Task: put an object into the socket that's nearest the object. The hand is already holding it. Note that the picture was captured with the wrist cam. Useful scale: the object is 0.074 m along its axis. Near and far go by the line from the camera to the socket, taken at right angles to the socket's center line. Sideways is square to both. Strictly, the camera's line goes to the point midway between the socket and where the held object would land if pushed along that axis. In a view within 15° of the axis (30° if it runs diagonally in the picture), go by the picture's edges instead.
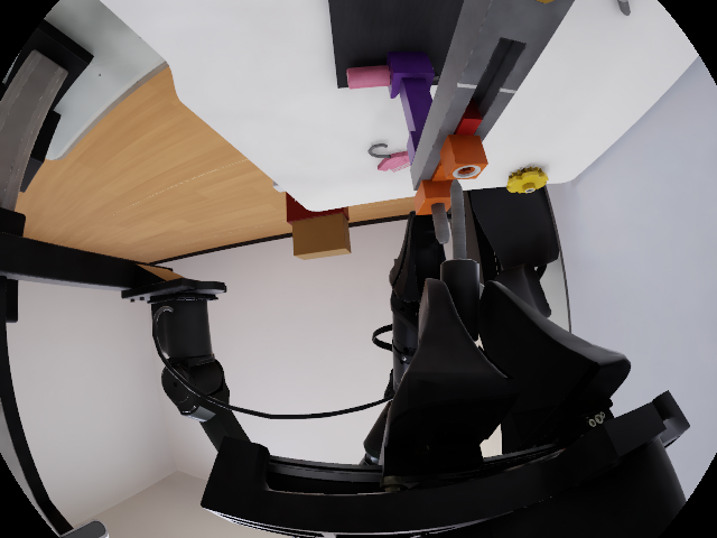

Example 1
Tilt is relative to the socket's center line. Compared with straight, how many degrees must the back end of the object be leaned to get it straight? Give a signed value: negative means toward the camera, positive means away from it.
+5°
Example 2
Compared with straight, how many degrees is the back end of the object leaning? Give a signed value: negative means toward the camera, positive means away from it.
-5°
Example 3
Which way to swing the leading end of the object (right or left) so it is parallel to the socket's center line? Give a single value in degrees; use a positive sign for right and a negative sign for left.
-7
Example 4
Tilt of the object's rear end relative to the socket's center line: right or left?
left
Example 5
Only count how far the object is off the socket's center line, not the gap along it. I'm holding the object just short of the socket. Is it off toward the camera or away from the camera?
It's off toward the camera.
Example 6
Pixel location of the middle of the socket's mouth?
(466, 172)
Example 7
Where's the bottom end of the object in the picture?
(455, 179)
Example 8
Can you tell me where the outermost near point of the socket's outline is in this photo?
(465, 167)
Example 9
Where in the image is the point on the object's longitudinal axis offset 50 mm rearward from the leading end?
(459, 285)
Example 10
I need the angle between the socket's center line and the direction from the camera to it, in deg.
66 degrees
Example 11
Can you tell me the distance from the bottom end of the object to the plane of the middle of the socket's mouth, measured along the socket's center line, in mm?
6.9 mm
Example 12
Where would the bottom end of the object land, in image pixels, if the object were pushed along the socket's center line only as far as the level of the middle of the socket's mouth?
(452, 166)
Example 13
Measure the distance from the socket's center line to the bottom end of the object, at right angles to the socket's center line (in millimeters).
11.5 mm
